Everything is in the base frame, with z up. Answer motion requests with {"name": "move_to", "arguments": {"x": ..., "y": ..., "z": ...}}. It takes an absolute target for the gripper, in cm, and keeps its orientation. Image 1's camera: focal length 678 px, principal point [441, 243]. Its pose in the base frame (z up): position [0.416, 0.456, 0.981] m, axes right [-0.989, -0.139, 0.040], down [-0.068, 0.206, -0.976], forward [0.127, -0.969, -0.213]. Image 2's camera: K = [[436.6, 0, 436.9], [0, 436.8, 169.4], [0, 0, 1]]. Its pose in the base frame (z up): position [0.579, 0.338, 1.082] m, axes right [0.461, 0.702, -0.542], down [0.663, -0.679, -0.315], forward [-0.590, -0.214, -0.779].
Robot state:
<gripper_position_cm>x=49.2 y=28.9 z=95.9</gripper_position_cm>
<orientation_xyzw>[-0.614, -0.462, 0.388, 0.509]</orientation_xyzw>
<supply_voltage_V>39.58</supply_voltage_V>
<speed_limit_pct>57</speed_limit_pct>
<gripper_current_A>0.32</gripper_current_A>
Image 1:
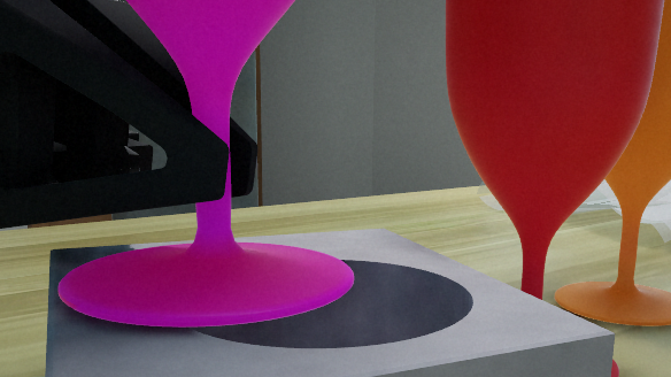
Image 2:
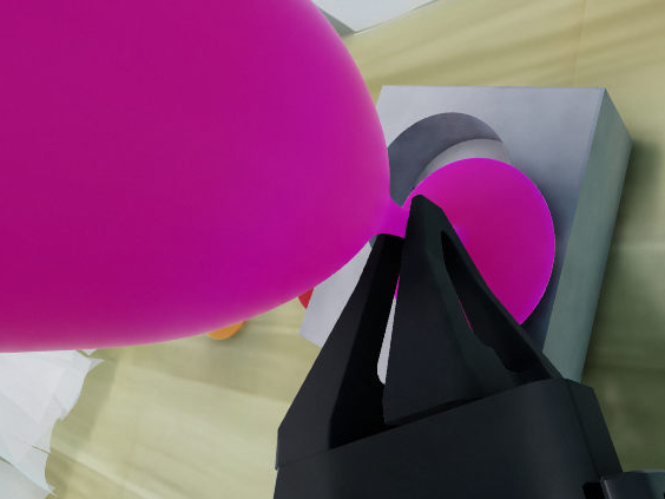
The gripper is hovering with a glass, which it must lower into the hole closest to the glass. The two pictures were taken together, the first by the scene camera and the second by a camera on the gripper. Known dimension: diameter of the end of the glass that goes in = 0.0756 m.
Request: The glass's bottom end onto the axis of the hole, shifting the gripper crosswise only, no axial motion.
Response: {"name": "move_to", "arguments": {"x": 46.0, "y": 28.9, "z": 95.9}}
